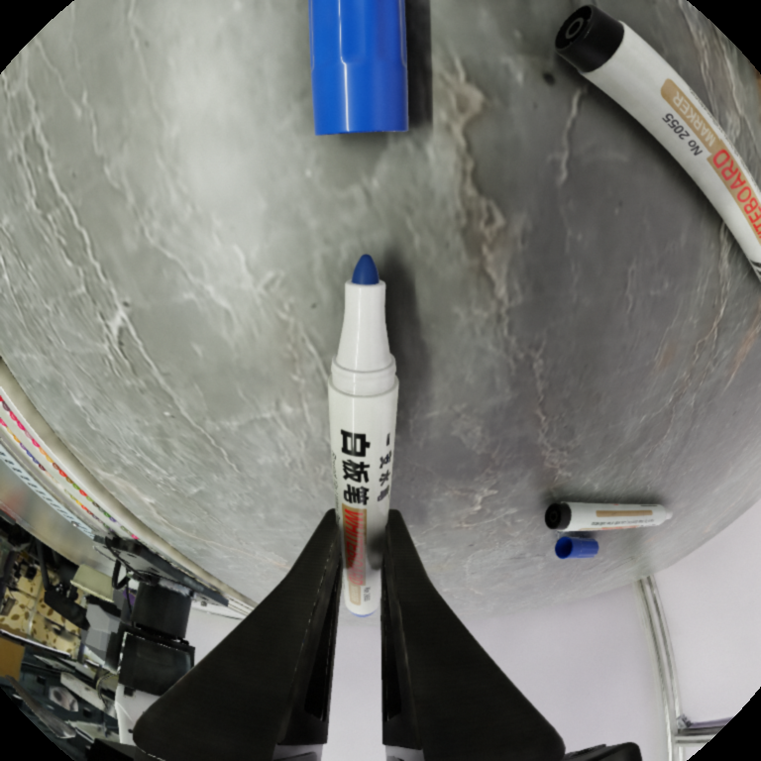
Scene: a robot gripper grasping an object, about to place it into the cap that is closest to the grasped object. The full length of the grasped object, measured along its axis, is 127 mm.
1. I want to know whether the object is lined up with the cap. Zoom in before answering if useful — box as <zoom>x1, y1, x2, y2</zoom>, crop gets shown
<zoom>180, 80, 530, 430</zoom>
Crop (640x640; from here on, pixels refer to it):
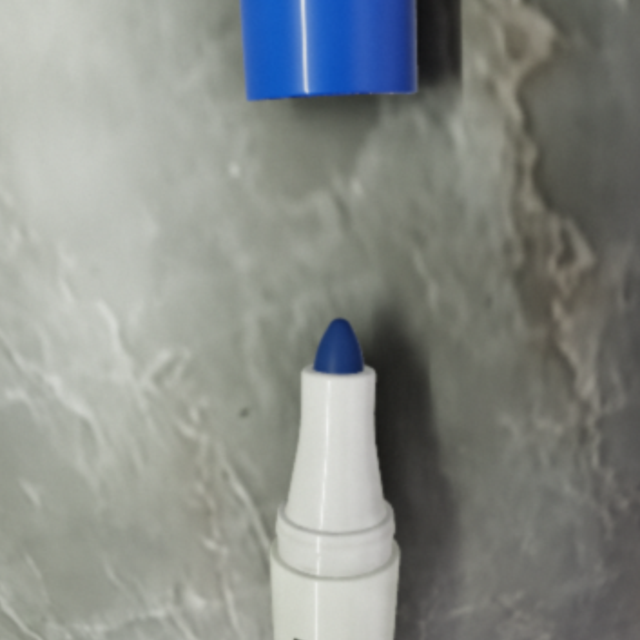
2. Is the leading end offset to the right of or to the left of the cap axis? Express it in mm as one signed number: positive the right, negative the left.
-0.2
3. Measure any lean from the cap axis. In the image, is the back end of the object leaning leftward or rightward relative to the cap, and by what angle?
Leftward, 4.4°
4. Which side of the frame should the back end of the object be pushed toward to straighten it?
Right
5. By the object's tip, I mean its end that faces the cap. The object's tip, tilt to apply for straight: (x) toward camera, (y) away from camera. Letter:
x
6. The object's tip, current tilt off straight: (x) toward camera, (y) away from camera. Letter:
y
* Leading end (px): (340, 317)
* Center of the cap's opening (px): (331, 94)
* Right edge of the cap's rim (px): (406, 93)
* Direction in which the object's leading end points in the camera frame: [0.04, -0.87, -0.48]
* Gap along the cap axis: 20.3 mm
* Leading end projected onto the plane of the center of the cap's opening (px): (329, 94)
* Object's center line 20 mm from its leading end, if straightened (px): (349, 493)
